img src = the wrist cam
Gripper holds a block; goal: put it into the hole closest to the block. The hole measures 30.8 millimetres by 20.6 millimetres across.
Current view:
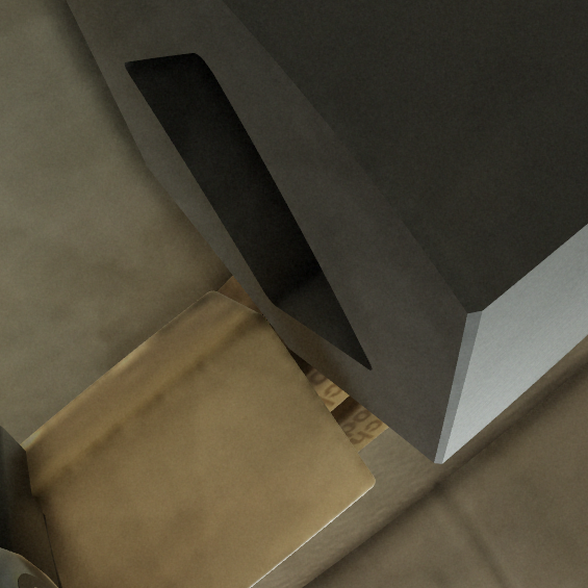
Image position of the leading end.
(296, 383)
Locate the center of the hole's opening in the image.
(244, 207)
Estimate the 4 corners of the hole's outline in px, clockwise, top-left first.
(119, 61), (201, 52), (376, 375), (270, 302)
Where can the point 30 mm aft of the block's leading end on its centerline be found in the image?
(88, 561)
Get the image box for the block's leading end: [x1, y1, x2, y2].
[210, 284, 381, 485]
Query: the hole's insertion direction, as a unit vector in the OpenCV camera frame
[0.78, -0.62, 0.06]
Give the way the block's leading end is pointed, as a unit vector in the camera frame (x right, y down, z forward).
[0.76, -0.65, 0.06]
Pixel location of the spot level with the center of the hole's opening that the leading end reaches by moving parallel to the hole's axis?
(320, 365)
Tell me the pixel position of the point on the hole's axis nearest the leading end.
(213, 230)
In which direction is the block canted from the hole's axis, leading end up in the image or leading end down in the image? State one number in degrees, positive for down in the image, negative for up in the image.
-2
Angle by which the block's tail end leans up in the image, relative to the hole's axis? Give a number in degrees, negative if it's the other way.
-2
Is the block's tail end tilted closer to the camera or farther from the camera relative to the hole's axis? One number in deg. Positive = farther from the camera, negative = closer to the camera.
0
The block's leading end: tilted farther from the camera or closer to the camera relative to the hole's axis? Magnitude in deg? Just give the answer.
0 deg
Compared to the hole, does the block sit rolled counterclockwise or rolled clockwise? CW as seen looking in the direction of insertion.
counterclockwise
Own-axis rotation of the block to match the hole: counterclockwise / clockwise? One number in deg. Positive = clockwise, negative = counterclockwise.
8
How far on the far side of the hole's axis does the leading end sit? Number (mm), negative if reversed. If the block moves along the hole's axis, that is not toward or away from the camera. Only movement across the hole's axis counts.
16.0
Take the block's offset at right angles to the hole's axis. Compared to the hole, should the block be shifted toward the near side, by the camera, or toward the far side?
Toward the near side, 16.0 mm.
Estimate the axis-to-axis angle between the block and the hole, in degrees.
2 deg
